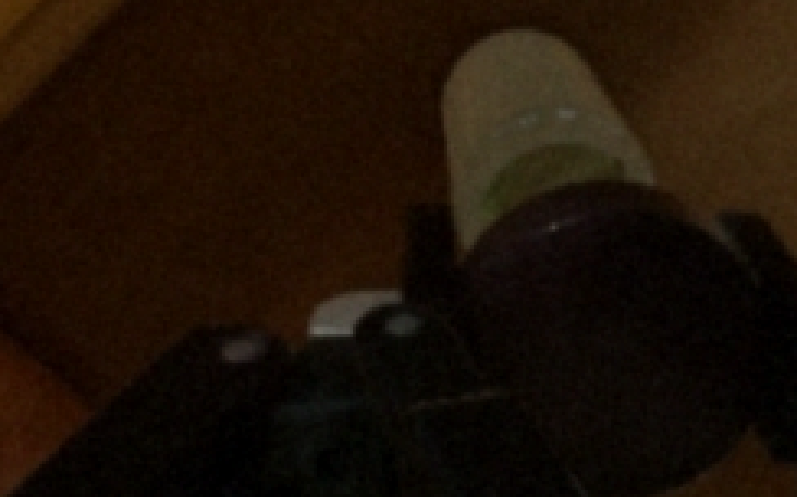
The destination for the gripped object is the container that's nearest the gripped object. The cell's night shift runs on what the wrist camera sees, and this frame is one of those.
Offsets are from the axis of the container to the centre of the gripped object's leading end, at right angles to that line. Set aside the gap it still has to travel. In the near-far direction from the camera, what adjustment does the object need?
Move it farther from the camera.

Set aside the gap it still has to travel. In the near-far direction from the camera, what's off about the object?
It's too near the camera.

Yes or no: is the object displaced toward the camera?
Yes
